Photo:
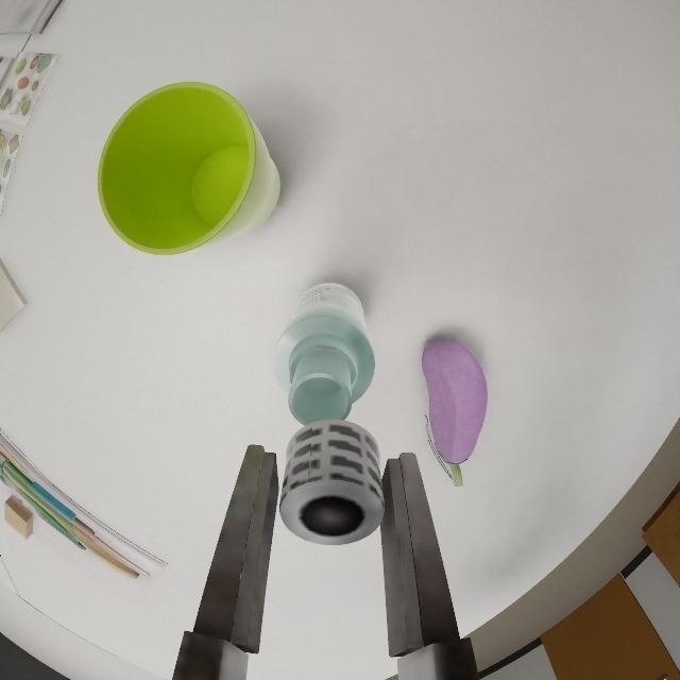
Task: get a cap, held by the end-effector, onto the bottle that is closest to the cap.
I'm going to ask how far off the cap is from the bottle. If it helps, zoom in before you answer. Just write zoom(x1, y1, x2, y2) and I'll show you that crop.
zoom(210, 340, 430, 560)
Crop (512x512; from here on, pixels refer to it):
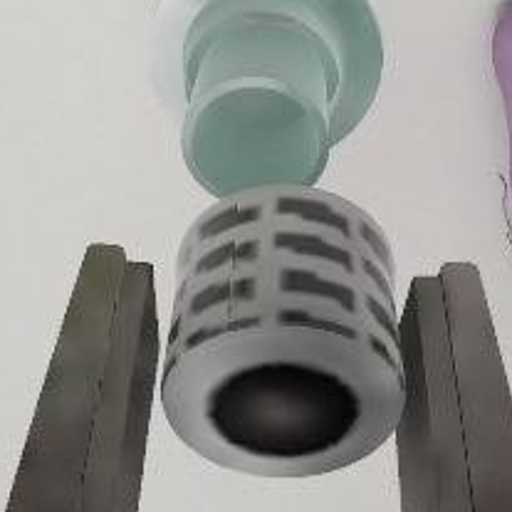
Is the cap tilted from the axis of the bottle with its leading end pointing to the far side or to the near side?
Near side
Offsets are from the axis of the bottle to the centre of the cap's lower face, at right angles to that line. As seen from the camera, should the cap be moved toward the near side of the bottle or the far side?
near
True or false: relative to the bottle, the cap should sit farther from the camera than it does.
False
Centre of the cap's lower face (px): [285, 274]
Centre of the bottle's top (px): [255, 145]
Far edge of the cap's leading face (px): [279, 350]
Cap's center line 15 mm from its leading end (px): [283, 358]
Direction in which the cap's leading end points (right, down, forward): [0.00, -0.34, 0.94]
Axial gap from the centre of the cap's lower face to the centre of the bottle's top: 1.35 cm
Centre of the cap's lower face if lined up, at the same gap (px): [249, 198]
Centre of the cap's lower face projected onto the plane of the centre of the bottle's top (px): [286, 216]
